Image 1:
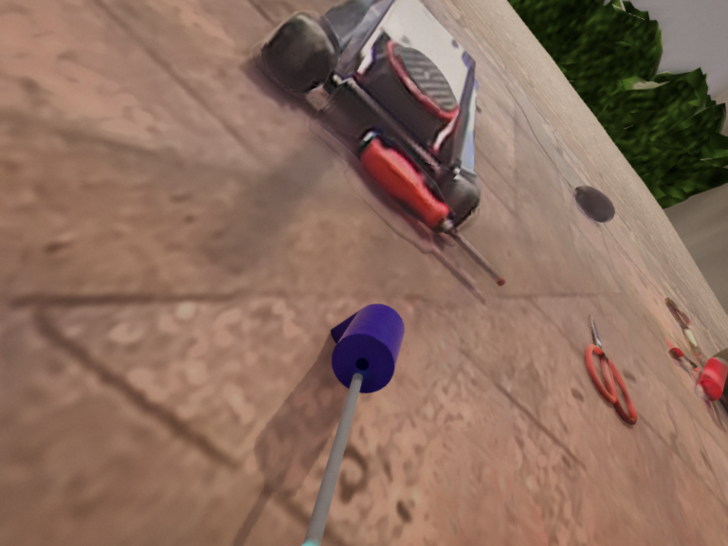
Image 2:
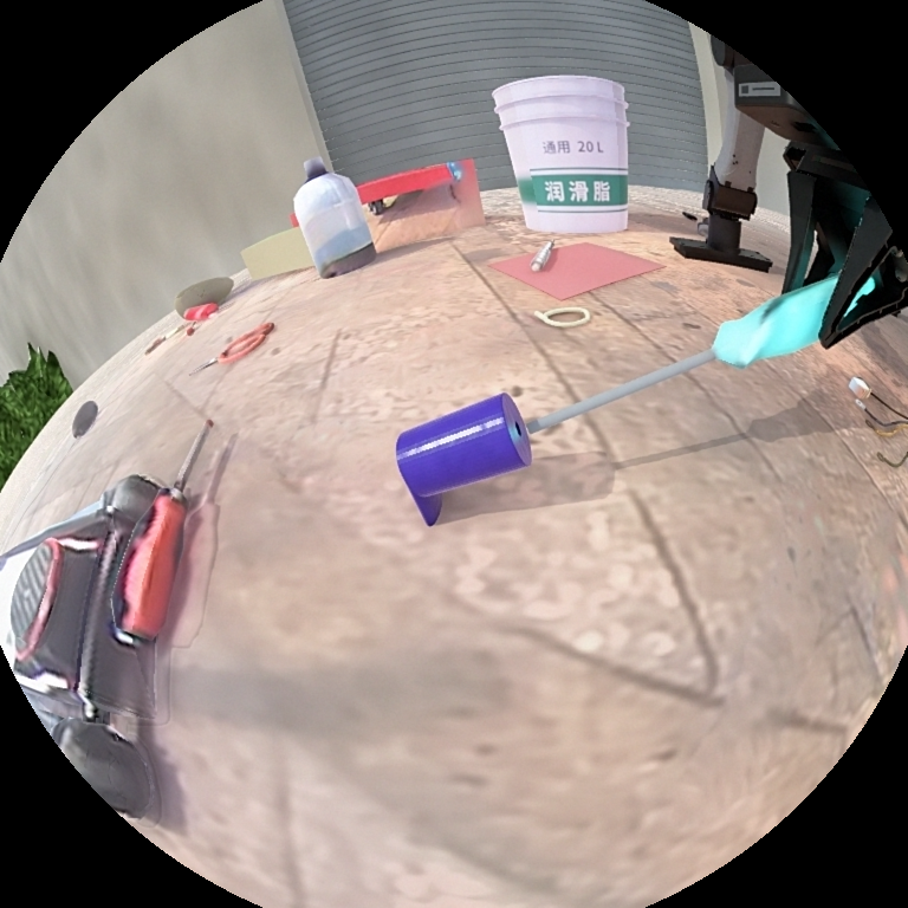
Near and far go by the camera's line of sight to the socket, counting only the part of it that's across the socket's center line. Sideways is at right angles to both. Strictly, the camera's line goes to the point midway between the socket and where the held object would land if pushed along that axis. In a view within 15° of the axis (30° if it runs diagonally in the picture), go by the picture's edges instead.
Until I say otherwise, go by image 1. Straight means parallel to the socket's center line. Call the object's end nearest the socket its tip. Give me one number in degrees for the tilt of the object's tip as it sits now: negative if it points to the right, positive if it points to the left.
+5°
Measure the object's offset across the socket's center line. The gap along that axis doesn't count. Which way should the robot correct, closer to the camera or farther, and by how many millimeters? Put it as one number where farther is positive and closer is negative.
-6.3 mm
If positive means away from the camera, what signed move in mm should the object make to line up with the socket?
-6.3 mm
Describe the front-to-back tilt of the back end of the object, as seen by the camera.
Leaning away from the camera
